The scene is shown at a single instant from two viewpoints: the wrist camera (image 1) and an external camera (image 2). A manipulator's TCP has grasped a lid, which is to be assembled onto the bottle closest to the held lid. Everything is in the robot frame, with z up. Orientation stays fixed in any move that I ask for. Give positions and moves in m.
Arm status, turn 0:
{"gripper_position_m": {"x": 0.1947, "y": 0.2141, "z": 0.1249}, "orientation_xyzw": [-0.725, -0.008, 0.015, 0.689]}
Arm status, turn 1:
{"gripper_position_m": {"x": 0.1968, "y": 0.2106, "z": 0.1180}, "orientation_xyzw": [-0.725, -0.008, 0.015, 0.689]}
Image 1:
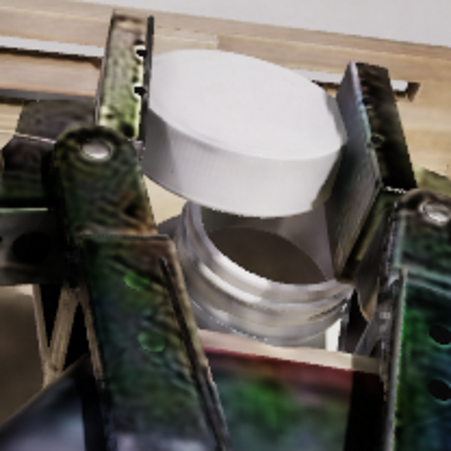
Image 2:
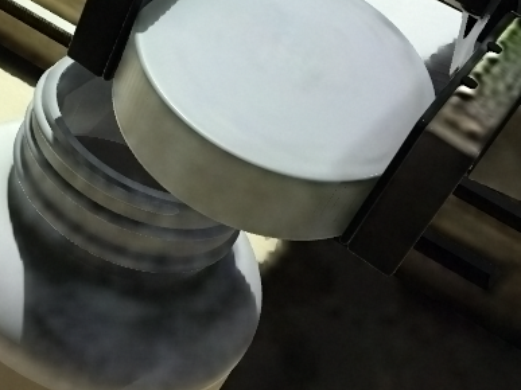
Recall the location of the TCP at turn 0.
{"x": 0.1947, "y": 0.2141, "z": 0.1249}
